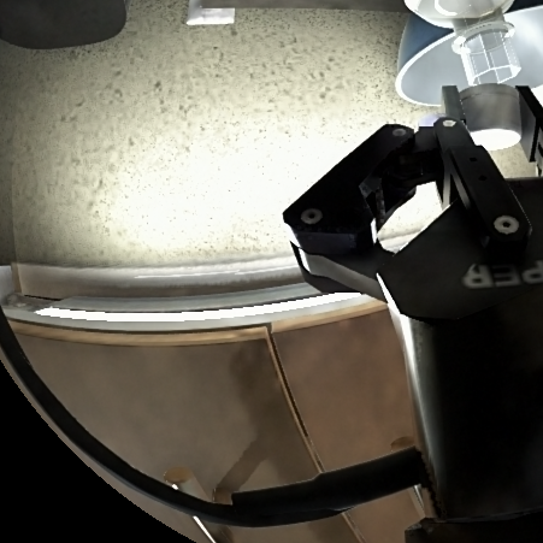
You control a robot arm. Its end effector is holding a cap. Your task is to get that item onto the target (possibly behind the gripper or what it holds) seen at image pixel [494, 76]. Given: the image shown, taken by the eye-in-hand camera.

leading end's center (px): (486, 98)
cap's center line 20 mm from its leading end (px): (490, 137)
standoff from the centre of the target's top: 8 mm
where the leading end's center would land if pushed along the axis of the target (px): (482, 82)

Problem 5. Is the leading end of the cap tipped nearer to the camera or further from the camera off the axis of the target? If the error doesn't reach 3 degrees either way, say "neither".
further

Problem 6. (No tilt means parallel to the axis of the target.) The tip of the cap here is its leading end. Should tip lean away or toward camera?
toward

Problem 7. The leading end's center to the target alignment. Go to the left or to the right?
right

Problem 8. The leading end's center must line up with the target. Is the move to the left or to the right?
right

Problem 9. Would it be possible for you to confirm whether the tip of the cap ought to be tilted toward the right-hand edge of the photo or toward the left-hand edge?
It ought to be tilted toward the left-hand edge.
